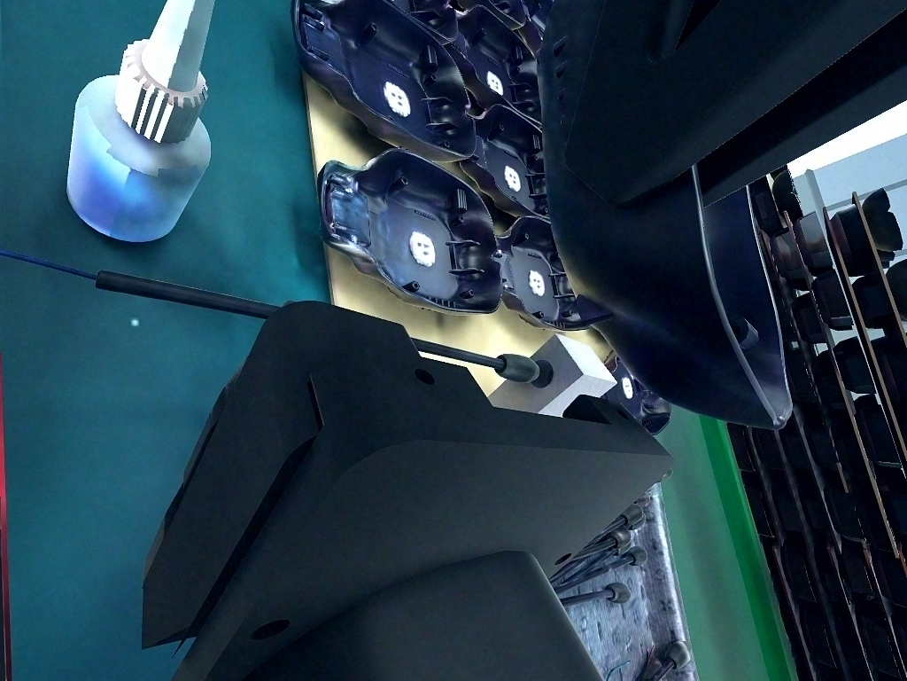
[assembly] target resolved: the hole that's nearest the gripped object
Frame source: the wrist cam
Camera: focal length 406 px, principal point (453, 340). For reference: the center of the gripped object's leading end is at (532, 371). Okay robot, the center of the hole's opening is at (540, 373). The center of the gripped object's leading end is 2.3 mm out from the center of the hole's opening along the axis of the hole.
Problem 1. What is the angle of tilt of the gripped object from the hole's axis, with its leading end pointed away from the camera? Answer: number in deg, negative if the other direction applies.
0
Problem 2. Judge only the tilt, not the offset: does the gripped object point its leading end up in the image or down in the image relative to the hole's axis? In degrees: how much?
up, 1°
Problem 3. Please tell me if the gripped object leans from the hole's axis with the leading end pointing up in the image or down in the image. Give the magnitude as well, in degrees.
up, 1°
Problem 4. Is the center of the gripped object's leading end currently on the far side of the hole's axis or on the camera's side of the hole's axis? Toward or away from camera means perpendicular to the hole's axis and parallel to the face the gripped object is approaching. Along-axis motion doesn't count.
far side
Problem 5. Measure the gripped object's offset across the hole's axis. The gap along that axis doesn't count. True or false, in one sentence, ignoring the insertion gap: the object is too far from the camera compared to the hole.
True, it is too far from the camera.
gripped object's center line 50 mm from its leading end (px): (469, 358)
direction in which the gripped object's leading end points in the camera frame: [0.72, 0.18, 0.67]
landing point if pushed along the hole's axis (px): (534, 372)
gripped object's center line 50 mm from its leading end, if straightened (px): (469, 357)
